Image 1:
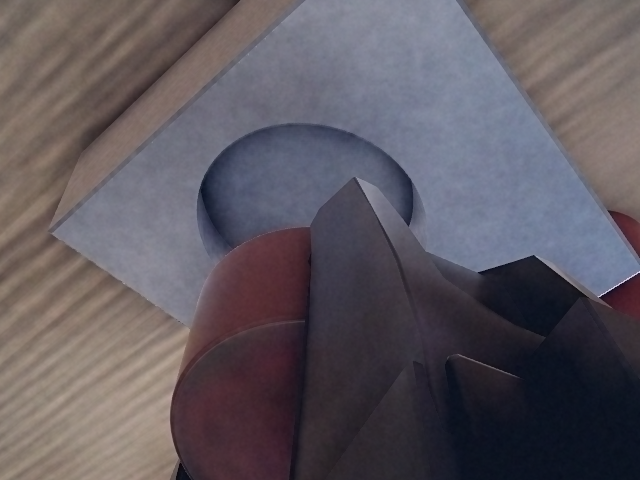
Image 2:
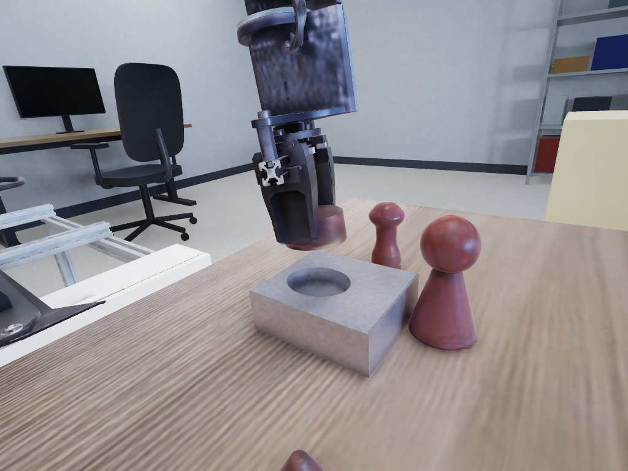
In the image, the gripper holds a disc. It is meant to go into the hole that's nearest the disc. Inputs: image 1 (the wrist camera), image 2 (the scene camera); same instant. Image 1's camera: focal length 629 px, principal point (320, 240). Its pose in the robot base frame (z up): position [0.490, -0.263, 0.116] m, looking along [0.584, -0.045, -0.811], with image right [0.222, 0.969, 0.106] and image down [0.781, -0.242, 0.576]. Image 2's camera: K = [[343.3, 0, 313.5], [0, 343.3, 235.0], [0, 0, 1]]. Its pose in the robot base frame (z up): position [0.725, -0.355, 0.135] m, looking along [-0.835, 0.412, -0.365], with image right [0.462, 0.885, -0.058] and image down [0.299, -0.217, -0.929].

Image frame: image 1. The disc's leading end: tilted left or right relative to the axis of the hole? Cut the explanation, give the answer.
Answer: right

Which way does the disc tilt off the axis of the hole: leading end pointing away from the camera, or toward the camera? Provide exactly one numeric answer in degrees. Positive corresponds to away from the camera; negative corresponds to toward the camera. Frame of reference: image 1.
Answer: 5
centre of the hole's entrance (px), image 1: (316, 232)
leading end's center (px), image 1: (336, 347)
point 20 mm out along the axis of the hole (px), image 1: (330, 310)
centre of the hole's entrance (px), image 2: (318, 280)
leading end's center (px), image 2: (315, 240)
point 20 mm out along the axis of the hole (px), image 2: (316, 252)
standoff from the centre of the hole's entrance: 28 mm
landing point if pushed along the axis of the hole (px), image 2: (318, 280)
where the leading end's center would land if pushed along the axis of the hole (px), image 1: (315, 231)
